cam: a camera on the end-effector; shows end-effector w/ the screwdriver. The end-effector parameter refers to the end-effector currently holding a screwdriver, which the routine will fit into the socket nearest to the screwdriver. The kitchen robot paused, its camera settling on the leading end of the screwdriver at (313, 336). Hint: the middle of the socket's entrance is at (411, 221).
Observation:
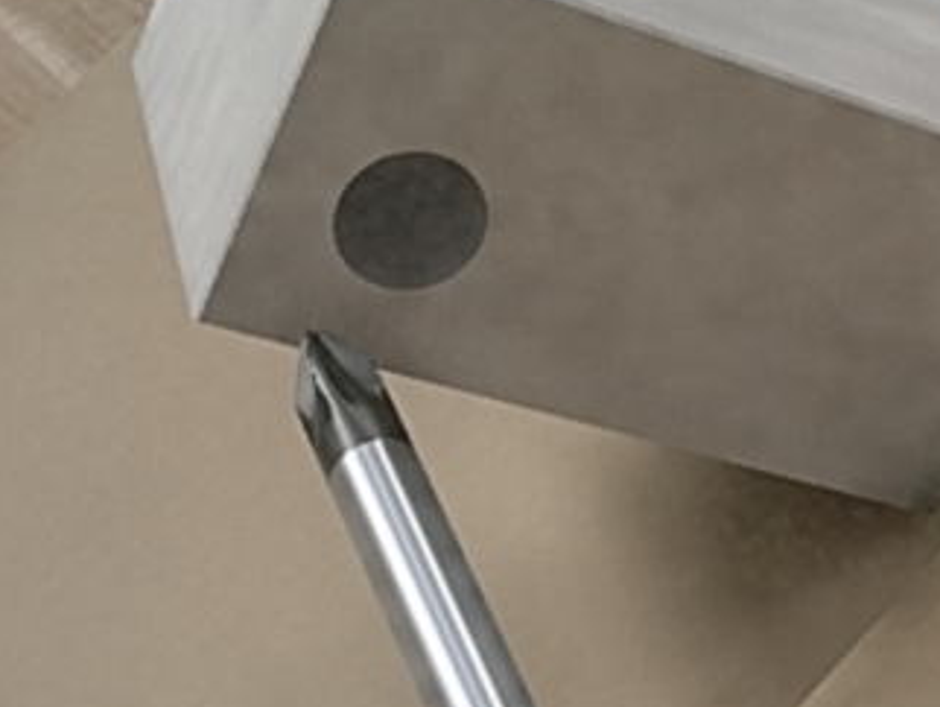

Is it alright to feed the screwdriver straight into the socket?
Not yet. Swing the screwdriver's rear end 4° left and 12° toward the camera, pivoting on its leading end. Shift the screwdriver 8.7 mm right and 4.6 mm toward the camera. Then guide it straight in.
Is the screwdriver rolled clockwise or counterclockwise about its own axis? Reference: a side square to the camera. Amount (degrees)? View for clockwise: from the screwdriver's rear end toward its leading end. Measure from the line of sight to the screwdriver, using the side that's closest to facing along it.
clockwise, 33°
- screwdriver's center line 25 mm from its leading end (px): (427, 593)
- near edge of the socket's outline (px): (389, 154)
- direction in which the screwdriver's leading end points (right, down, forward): [-0.40, -0.66, 0.63]
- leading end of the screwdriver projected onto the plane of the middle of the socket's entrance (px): (307, 317)
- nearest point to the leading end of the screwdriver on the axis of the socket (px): (418, 239)
